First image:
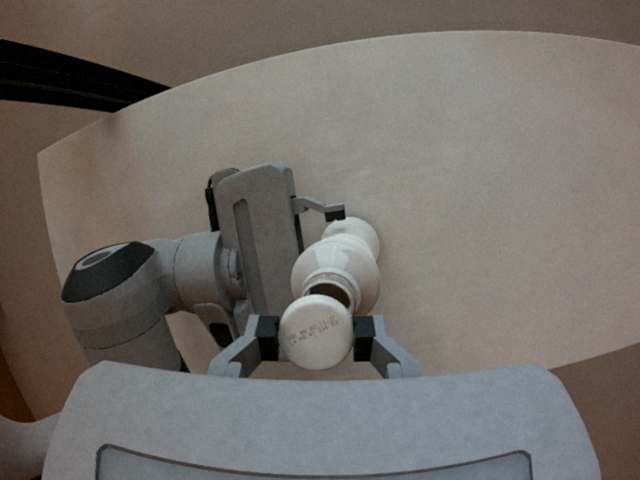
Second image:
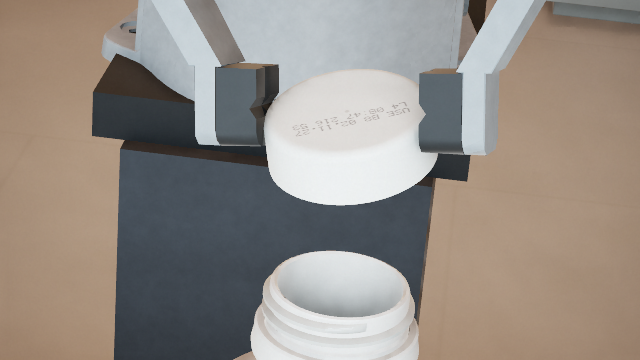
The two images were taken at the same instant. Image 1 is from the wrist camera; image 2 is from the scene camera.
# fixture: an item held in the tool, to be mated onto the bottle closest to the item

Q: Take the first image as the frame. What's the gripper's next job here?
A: Tilt the item's rear end 5 degrees left and 12 degrees away from the camera, pivoting on its leading end. Then slide it straight on.
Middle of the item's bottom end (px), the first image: (316, 330)
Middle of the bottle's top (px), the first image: (326, 306)
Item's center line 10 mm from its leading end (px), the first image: (316, 335)
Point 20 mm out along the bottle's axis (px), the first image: (321, 319)
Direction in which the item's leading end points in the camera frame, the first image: [0.02, -0.03, 1.00]
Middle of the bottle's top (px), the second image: (340, 283)
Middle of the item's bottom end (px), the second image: (353, 157)
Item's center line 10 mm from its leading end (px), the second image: (348, 120)
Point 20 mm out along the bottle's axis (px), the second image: (347, 208)
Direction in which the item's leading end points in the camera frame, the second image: [0.11, 0.83, 0.55]
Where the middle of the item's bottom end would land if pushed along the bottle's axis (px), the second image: (341, 283)
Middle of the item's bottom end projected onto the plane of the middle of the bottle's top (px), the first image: (326, 305)

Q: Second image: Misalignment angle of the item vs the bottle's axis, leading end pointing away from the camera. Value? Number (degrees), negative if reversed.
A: 8

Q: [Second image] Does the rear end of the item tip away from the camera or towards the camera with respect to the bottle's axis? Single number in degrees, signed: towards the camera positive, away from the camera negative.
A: 8
